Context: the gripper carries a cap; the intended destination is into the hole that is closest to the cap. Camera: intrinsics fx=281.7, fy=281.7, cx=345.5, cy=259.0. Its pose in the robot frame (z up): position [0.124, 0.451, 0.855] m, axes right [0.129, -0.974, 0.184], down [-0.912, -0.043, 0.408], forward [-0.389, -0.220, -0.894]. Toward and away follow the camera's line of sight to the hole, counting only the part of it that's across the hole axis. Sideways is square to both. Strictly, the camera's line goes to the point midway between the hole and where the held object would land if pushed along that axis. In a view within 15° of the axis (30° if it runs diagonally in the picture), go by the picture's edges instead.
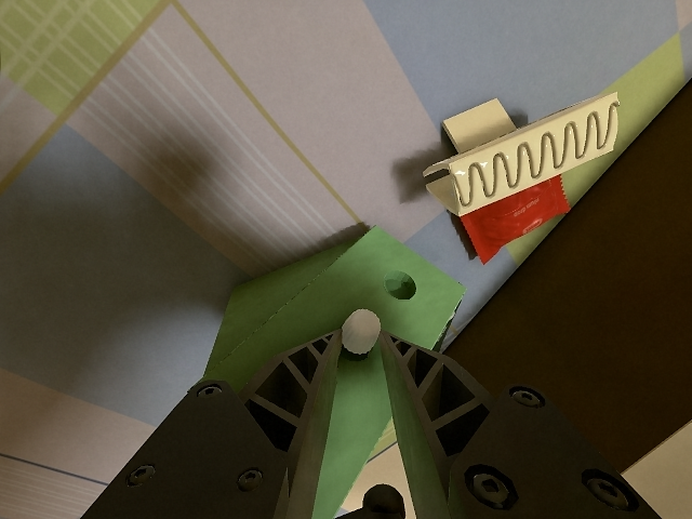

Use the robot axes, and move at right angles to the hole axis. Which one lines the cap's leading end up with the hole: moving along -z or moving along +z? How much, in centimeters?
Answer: +z, 0.1 cm
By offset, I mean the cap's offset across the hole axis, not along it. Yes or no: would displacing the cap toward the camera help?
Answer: Yes
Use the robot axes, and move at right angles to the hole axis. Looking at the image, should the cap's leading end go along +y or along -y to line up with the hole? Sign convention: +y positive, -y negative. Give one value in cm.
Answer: 0.1
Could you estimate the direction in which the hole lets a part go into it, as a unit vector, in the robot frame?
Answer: [-0.87, 0.00, -0.49]
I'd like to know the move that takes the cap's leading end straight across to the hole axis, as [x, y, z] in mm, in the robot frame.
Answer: [-0.6, 1.3, 1.1]
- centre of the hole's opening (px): [354, 340]
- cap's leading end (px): [357, 336]
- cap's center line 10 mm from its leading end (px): [363, 326]
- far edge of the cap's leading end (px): [366, 322]
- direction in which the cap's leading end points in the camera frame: [-0.20, 0.61, 0.77]
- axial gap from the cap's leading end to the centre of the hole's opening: 0.2 cm
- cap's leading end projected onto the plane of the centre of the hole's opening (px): [356, 338]
